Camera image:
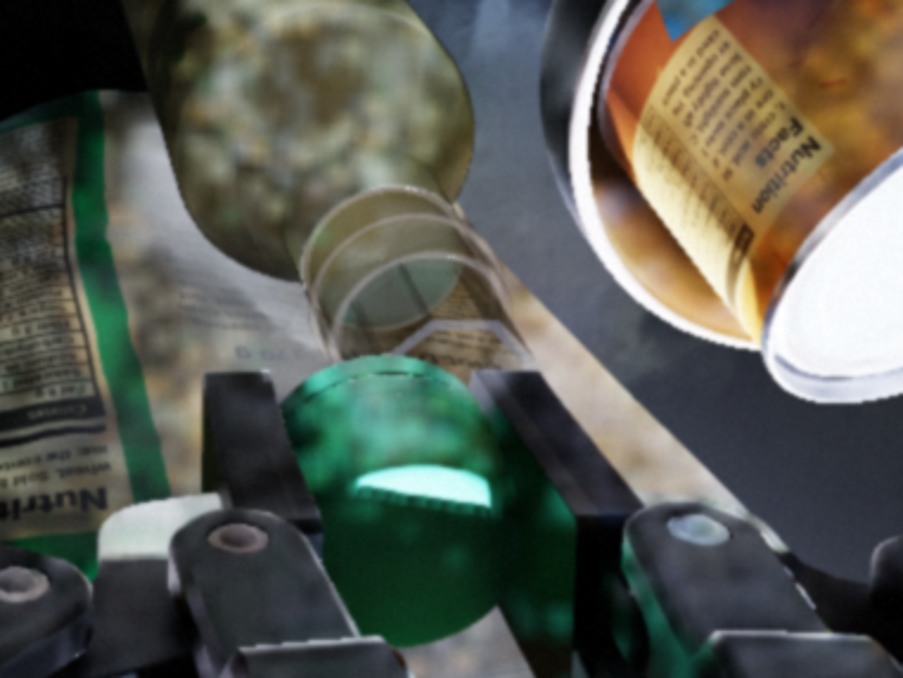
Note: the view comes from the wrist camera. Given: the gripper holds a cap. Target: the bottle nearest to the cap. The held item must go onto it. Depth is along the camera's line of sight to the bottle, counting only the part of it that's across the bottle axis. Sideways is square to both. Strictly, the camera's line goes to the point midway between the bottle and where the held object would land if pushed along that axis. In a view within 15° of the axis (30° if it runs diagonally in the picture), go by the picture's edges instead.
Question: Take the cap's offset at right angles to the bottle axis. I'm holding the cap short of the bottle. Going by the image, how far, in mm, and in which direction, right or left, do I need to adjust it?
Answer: 11 mm, right

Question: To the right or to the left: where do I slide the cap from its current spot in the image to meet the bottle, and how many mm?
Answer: To the right, 11 mm

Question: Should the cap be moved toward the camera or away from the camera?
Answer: away from the camera

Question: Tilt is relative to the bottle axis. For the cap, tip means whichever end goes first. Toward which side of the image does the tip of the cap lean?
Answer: Right

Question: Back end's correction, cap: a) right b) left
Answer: a

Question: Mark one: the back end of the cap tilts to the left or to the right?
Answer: left
